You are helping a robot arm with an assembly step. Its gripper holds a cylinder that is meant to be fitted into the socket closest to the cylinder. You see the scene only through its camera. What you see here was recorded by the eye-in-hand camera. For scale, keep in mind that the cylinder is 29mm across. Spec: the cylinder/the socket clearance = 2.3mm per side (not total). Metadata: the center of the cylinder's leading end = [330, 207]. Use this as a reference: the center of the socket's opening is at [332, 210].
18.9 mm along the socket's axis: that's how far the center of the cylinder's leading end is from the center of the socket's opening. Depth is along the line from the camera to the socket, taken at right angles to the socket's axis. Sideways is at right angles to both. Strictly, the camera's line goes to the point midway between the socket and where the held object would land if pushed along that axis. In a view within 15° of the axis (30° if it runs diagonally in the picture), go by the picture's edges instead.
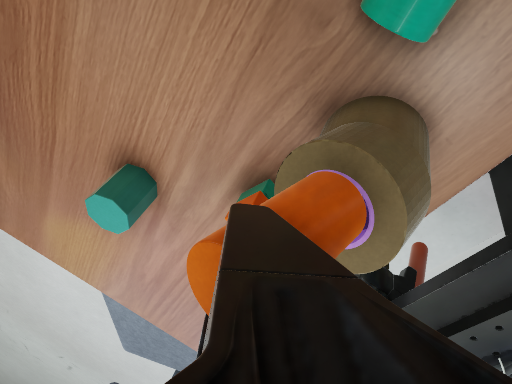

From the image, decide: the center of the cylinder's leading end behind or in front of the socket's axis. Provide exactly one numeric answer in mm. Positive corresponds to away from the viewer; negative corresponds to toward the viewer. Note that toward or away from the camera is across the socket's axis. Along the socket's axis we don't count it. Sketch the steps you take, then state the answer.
Leading end at [330, 207], socket at [332, 210]
Gap along the axis ≈ 18.9 mm
Pushed straight in, it lands at [352, 189]
Its miss has a component of 28.4 px toward the viewer
Scale that way ≈ 1.94 px/mm
Offset = 28.4 / 1.94 = 14.6 mm
Final answer: -14.6

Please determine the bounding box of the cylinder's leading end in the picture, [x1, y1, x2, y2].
[297, 170, 367, 241]

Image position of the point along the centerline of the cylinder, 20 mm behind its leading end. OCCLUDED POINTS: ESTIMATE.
[302, 228]

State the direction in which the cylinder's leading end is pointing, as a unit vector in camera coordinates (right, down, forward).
[0.62, -0.34, 0.71]
